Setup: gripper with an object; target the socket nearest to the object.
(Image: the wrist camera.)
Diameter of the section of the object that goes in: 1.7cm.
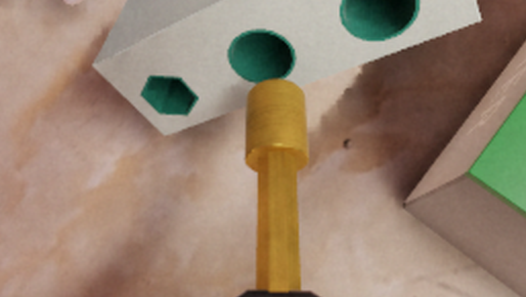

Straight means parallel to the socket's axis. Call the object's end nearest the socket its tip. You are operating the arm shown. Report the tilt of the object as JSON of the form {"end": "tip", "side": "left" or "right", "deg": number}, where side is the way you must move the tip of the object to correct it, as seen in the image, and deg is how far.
{"end": "tip", "side": "right", "deg": 6.4}
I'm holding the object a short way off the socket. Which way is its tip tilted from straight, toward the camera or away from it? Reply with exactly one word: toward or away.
toward
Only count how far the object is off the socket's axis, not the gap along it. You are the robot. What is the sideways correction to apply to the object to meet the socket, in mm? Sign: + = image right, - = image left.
-5.6 mm
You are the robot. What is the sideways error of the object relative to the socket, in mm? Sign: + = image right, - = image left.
+5.6 mm
